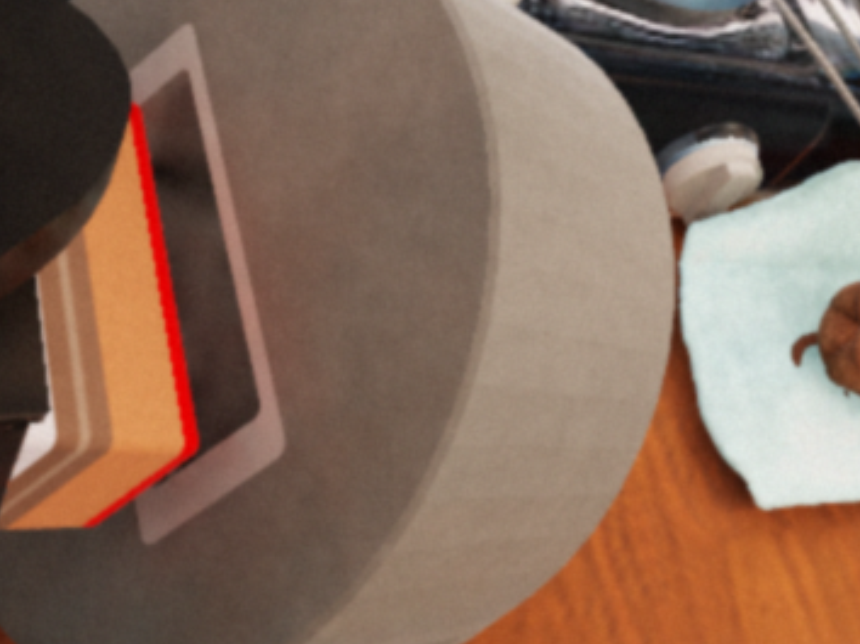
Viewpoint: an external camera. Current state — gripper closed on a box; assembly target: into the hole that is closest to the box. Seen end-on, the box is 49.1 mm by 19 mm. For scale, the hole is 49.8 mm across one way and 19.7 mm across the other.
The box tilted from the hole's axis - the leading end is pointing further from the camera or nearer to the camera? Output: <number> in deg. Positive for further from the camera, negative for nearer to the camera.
-1

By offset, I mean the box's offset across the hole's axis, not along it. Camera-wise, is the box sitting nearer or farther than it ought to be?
farther

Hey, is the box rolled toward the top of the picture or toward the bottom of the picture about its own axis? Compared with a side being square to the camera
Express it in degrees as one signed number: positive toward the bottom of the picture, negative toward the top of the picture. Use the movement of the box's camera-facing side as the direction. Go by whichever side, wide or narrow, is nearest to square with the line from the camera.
-34
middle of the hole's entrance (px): (168, 269)
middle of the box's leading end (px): (122, 305)
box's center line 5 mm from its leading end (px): (81, 298)
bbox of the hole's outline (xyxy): [88, 66, 264, 491]
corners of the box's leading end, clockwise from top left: (51, 178), (146, 104), (209, 459), (97, 528)
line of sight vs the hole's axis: 55 deg
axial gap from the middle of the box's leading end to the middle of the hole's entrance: 2.8 mm
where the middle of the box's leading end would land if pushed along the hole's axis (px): (145, 308)
